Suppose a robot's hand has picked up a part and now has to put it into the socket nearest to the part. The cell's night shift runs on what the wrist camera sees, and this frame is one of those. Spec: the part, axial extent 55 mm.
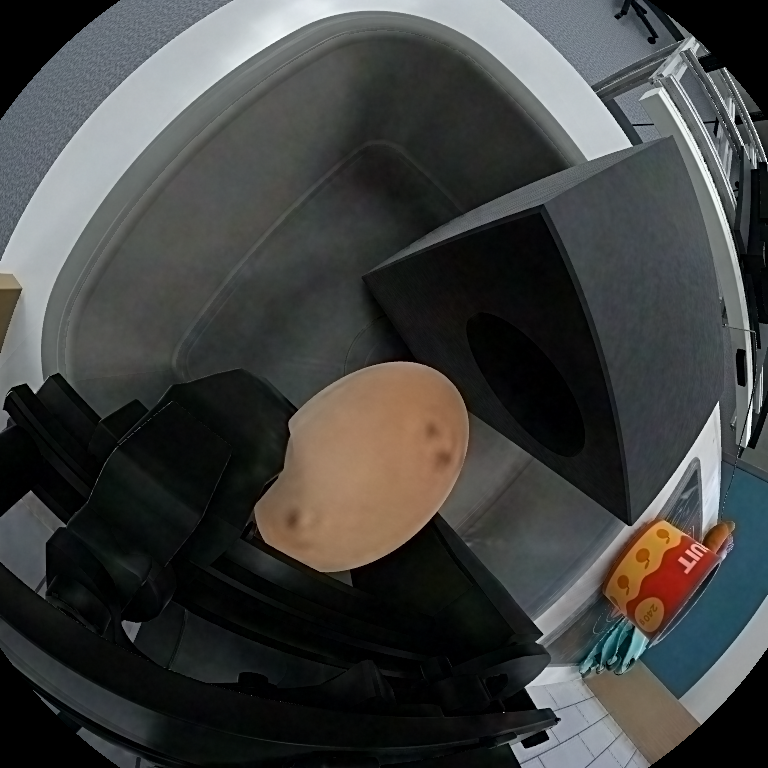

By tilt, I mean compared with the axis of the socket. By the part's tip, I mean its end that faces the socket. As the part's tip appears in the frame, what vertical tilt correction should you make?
Tip tilted down
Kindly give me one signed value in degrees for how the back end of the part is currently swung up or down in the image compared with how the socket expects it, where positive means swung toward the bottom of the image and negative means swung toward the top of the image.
+8°
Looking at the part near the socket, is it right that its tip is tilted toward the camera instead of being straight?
Yes
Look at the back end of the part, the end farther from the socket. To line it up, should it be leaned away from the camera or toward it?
Toward it
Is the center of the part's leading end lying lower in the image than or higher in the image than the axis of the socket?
higher
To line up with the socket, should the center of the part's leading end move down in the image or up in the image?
down
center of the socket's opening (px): [522, 389]
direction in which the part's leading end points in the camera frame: [0.70, -0.72, 0.00]
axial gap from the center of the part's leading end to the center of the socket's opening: 0.0108 m
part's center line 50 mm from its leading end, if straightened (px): [267, 513]
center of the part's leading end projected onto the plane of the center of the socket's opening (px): [486, 350]
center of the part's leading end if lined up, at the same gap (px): [483, 421]
